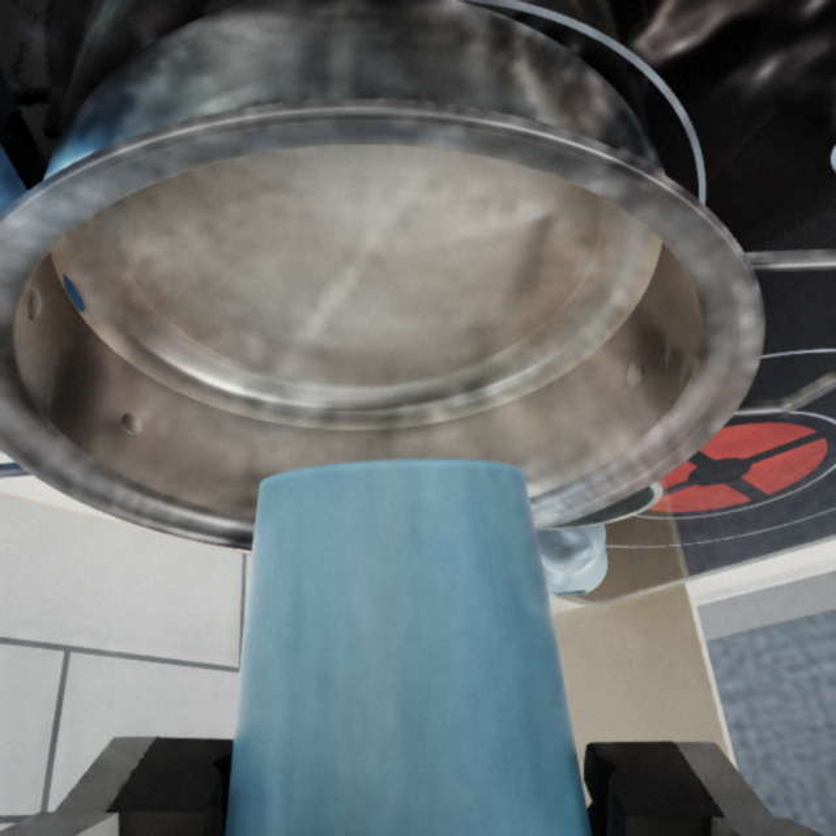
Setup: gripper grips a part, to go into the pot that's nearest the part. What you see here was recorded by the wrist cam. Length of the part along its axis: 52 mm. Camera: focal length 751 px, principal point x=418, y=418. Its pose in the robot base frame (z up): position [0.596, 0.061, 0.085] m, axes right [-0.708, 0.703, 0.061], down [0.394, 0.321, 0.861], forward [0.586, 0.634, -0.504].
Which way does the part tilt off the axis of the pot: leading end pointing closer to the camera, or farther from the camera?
Closer
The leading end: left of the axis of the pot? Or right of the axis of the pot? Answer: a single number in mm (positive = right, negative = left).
3.9
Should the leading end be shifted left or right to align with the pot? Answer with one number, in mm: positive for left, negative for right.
3.9
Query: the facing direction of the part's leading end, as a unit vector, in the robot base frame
[-0.23, -0.22, -0.95]
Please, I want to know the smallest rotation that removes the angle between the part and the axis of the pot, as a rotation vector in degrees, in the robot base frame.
[13, -13, 0]
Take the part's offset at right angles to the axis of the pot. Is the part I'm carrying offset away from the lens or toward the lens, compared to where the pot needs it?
It's offset toward the lens.
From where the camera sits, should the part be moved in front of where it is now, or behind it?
behind
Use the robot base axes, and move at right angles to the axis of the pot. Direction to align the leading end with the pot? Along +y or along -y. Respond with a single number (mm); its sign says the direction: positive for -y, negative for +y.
-0.1
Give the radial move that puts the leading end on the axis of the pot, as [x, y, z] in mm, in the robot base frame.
[5.7, 0.1, 0.0]
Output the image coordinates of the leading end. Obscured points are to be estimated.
x=392, y=479
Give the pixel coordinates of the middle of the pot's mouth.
x=359, y=421
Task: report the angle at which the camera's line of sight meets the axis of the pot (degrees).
60°
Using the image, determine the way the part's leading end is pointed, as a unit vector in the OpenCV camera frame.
[-0.05, -0.98, 0.21]
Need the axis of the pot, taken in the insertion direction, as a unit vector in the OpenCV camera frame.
[-0.06, -0.86, 0.50]
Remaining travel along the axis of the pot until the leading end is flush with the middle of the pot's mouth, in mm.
10.8 mm
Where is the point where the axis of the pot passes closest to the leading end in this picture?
x=361, y=495
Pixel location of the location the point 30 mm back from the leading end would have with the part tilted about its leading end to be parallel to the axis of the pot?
x=405, y=745
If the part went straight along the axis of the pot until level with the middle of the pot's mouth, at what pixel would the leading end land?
x=388, y=403
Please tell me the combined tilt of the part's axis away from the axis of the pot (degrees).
18°
